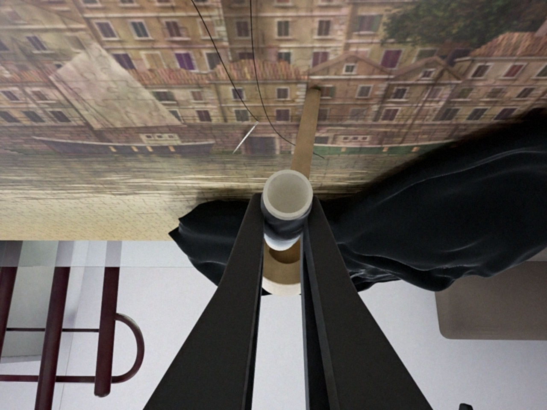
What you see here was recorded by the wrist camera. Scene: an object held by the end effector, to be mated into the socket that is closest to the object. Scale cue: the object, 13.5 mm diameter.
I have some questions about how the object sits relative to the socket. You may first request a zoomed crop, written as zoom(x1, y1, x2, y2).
zoom(200, 150, 330, 280)
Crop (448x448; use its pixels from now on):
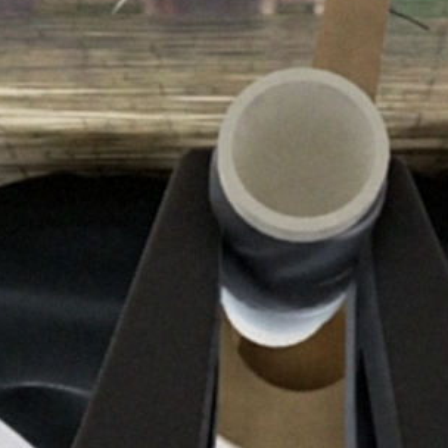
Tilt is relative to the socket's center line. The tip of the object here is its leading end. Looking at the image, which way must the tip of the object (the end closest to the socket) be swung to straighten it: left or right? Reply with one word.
right
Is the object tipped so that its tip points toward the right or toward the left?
Its tip points toward the left.
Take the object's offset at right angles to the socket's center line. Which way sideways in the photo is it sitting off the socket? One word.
left
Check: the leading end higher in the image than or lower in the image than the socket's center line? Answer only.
higher
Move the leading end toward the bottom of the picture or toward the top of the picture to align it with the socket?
down
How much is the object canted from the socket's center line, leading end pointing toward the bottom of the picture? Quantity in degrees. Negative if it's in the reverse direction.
-5
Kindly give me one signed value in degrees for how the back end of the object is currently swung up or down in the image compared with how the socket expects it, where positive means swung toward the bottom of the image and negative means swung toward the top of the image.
+5°
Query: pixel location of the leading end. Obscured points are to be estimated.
(277, 291)
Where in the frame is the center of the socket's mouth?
(301, 322)
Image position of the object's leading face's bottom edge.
(277, 345)
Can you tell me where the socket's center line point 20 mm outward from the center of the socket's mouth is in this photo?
(305, 273)
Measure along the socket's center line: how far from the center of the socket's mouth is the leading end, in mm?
Hard to tell from nearly end-on: probably 6 to 22 mm. A side view would help.
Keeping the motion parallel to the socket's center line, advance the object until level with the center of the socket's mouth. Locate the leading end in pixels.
(276, 313)
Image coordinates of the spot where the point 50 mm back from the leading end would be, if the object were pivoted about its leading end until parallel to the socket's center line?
(279, 103)
